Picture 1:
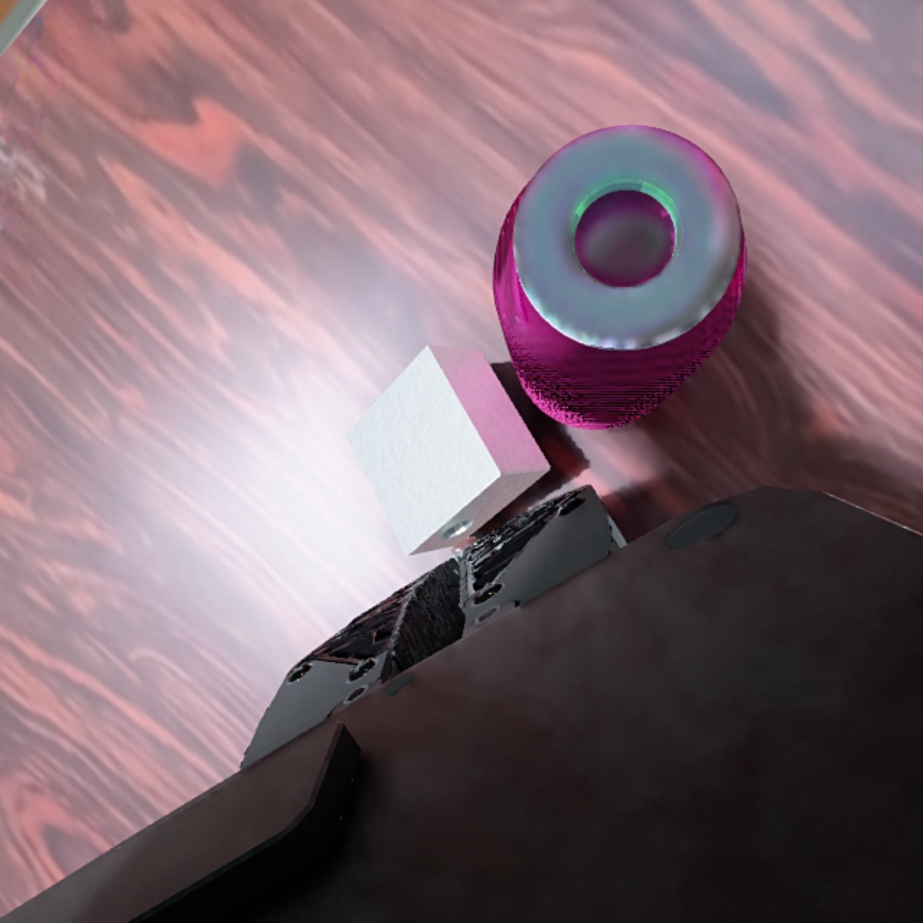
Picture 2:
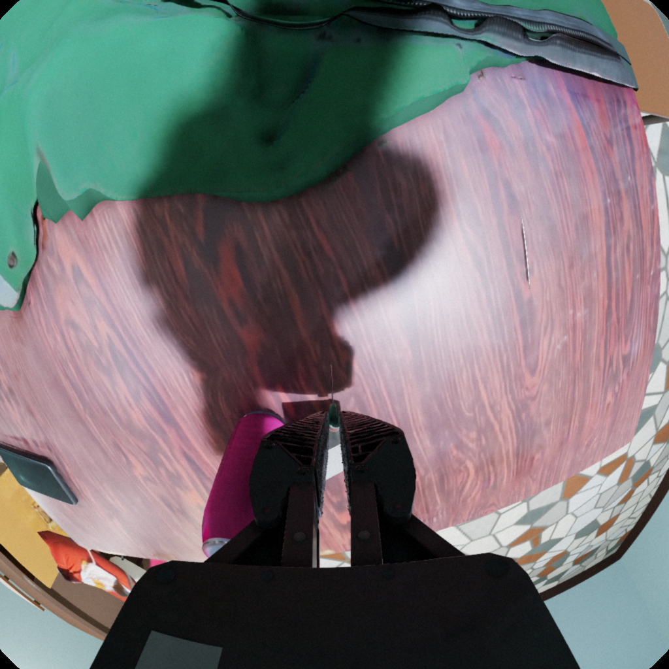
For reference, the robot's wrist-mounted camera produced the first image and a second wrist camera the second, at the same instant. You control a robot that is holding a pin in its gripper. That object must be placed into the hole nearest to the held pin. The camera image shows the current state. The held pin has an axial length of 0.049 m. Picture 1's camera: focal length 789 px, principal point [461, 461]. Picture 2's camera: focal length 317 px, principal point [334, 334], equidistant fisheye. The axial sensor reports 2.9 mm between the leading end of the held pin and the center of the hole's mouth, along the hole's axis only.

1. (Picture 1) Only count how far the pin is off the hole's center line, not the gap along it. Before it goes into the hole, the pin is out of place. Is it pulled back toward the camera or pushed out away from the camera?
Pushed out
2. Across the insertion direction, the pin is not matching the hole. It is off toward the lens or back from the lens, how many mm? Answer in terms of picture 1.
Back from the lens, 3 mm.
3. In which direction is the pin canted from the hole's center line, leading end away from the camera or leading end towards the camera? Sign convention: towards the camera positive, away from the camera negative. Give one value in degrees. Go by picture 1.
2
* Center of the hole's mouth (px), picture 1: [456, 529]
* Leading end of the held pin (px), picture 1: [462, 543]
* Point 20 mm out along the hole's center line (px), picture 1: [497, 606]
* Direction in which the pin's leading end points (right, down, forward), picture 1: [-0.48, -0.82, 0.30]
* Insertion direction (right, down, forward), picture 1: [-0.46, -0.83, 0.33]
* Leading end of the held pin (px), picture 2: [334, 427]
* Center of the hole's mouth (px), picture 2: [333, 434]
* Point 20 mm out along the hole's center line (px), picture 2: [332, 413]
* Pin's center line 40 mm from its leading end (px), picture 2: [331, 378]
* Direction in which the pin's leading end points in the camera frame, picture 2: [0.04, 0.82, 0.57]
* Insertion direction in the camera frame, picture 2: [0.03, 0.80, 0.59]
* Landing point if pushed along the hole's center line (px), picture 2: [334, 430]
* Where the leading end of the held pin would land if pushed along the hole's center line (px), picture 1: [457, 533]
